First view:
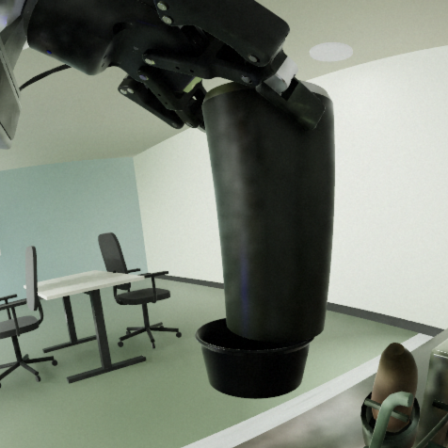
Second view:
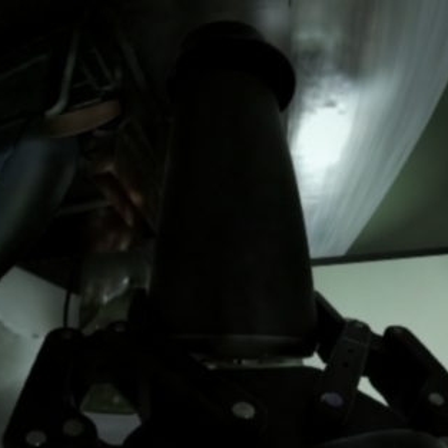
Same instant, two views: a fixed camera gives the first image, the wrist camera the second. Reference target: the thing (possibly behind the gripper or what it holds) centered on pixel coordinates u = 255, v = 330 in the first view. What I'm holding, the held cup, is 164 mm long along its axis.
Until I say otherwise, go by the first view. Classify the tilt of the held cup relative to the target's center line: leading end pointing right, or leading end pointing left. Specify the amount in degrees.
2° left

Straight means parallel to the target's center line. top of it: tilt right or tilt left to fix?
left

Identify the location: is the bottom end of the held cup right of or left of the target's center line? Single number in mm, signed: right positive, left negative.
14.7

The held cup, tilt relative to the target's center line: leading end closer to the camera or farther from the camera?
farther

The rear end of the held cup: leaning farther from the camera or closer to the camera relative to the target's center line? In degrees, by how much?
3° closer

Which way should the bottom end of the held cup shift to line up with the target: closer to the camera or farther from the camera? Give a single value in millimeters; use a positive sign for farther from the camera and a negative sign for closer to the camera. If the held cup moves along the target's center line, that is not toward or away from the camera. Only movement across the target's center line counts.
-5.3

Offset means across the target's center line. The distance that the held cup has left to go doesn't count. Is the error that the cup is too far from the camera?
Yes

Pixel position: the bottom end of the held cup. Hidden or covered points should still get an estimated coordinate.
(275, 323)

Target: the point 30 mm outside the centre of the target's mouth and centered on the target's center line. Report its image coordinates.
(253, 289)

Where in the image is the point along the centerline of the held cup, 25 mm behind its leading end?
(275, 289)

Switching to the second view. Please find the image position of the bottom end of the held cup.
(225, 109)

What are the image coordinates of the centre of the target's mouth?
(231, 90)

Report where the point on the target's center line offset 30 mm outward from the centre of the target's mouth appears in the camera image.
(238, 121)

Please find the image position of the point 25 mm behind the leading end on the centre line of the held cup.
(227, 135)

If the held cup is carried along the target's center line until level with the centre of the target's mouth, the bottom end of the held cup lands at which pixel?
(225, 106)

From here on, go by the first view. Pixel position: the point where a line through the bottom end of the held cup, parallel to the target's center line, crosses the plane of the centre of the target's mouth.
(275, 328)
